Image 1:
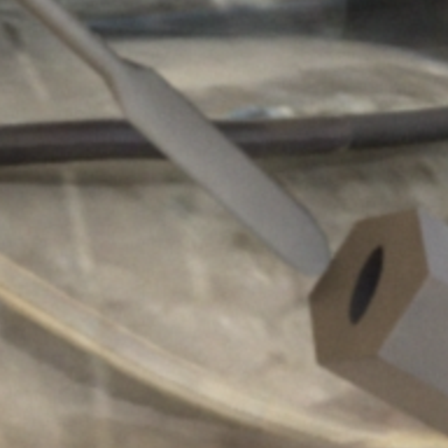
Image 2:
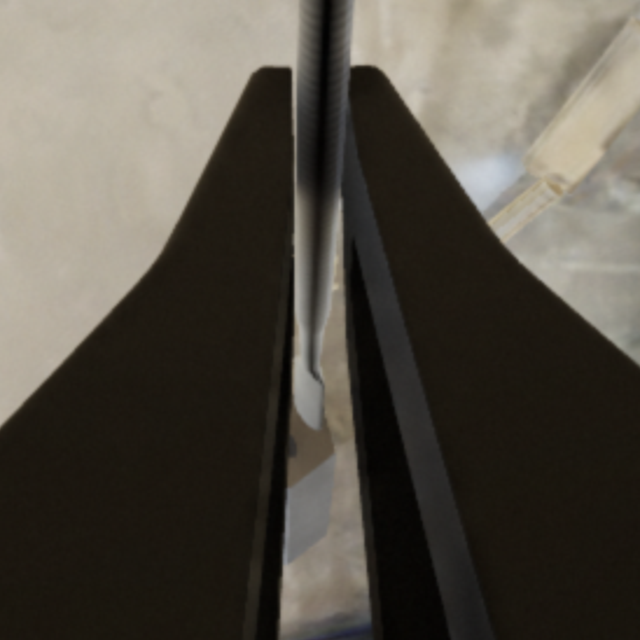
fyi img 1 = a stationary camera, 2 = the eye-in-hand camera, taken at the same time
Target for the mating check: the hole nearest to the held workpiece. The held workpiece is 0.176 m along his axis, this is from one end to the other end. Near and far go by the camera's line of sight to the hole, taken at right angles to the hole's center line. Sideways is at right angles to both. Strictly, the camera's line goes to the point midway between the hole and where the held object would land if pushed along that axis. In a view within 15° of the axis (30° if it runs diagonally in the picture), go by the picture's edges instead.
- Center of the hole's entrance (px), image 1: (366, 285)
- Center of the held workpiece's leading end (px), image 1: (327, 264)
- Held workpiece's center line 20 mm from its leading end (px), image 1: (200, 148)
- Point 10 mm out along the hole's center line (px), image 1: (293, 241)
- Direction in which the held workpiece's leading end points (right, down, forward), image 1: [0.59, 0.51, 0.62]
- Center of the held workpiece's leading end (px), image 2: (307, 422)
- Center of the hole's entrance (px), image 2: (277, 436)
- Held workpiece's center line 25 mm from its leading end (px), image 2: (309, 378)
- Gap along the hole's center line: 2.2 mm
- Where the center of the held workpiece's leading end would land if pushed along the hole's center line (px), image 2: (306, 427)
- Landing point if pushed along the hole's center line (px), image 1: (343, 274)
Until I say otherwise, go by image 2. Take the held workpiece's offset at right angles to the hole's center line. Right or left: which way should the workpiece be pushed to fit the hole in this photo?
It should be pushed to the left.
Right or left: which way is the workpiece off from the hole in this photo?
It's off to the right.
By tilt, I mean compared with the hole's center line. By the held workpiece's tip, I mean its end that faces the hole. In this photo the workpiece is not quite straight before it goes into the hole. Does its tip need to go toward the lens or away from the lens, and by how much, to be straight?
Toward the lens, 10°
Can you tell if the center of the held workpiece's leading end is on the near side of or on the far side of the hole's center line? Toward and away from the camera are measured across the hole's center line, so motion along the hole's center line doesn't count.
Far side
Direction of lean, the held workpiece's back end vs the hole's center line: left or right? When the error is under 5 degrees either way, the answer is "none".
none
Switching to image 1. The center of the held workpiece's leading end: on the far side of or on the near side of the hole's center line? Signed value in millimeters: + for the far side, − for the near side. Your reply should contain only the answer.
4.7
